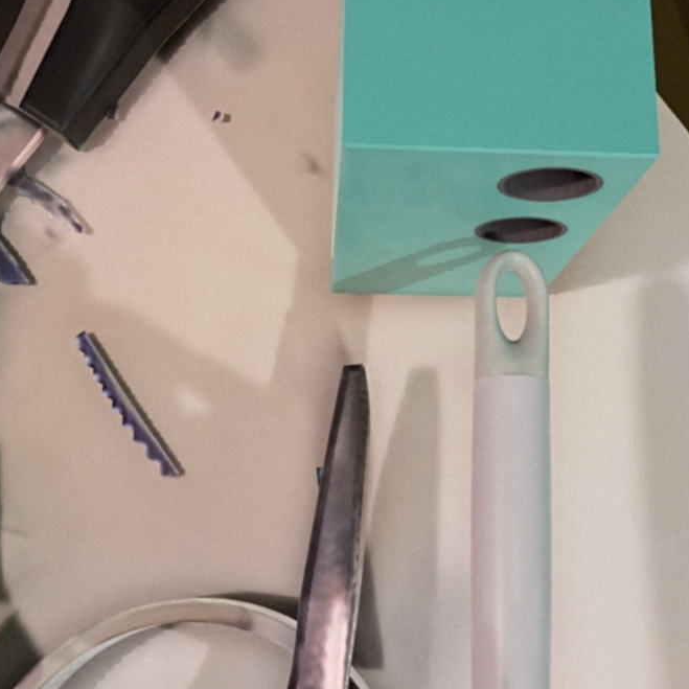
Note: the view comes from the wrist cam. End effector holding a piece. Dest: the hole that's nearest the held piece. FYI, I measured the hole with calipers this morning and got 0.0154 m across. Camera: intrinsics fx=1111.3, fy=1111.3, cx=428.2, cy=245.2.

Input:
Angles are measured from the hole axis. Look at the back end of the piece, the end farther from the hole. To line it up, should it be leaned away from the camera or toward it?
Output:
Away
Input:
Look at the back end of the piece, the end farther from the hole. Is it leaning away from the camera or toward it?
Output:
Toward it
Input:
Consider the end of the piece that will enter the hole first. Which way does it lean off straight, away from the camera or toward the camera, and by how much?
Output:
Away from the camera, 3.7°
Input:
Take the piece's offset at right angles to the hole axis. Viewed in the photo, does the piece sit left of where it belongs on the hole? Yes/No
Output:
Yes
